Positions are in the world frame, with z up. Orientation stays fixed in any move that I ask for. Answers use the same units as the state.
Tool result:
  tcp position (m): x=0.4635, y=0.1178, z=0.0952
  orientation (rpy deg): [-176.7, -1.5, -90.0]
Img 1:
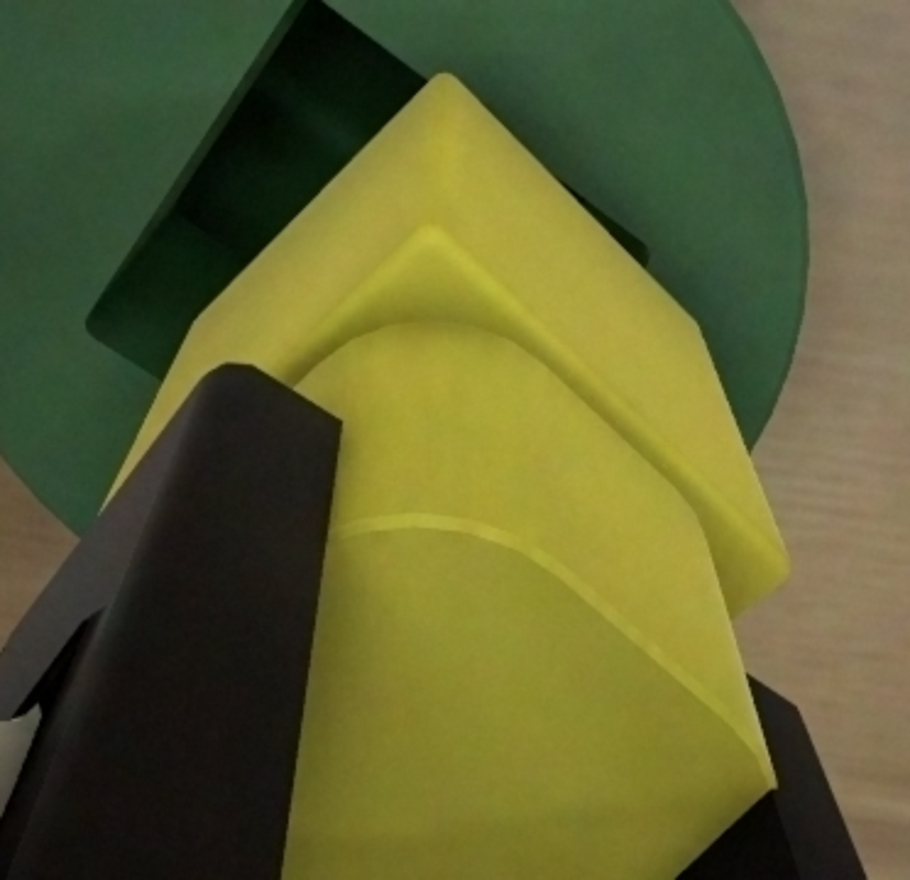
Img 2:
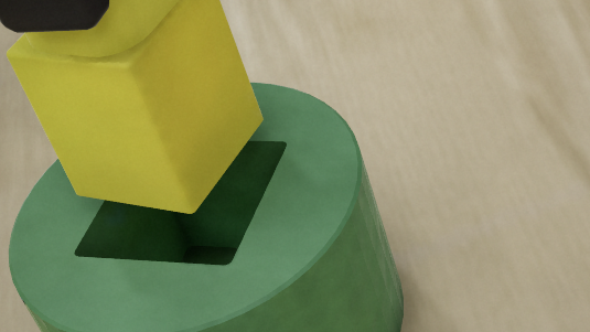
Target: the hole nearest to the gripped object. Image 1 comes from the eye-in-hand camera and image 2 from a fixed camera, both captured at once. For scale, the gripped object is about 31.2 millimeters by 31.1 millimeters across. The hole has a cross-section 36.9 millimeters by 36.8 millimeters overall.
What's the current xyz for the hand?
x=0.4635, y=0.1178, z=0.0952
